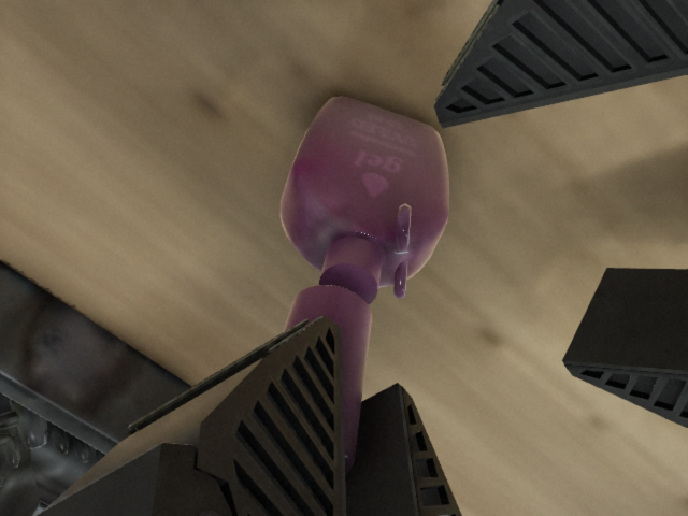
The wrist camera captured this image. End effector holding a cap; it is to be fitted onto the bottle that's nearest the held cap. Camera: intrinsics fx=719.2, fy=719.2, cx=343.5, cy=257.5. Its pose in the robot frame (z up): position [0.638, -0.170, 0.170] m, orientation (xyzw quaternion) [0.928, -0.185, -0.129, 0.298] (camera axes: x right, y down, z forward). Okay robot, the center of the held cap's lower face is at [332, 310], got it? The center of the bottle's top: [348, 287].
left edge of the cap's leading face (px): [292, 301]
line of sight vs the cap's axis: 51 degrees
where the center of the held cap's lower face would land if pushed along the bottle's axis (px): [336, 290]
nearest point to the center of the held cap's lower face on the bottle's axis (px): [344, 306]

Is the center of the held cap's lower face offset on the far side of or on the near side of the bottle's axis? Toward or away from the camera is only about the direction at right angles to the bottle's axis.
far side

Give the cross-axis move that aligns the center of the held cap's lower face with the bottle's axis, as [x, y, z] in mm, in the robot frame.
[2.6, 0.1, 0.0]

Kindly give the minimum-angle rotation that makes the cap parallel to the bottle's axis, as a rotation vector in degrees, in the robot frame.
[-7, 5, 0]

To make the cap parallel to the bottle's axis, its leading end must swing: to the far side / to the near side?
far side

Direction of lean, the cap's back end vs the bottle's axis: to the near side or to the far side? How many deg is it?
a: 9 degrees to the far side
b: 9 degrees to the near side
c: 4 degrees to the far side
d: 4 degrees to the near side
a

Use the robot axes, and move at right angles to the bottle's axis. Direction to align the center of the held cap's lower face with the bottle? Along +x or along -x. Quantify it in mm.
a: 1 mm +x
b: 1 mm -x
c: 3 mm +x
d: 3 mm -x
c
